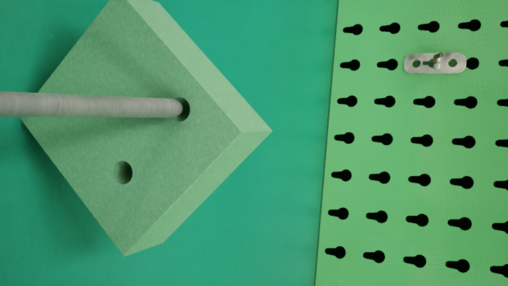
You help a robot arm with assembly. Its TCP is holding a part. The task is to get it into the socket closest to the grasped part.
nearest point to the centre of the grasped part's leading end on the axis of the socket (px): [176, 109]
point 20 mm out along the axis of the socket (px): [154, 108]
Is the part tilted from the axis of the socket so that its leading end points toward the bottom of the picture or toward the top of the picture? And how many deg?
0°
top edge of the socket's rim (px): [179, 97]
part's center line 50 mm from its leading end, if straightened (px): [106, 105]
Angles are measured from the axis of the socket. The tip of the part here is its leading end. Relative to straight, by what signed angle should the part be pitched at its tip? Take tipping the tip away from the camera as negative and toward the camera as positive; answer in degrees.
-9°
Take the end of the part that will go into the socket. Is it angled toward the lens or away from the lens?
Toward the lens
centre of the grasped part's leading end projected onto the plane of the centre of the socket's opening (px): [180, 108]
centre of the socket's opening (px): [179, 109]
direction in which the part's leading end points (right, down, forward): [0.52, -0.03, 0.85]
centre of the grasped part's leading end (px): [177, 108]
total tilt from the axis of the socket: 9°
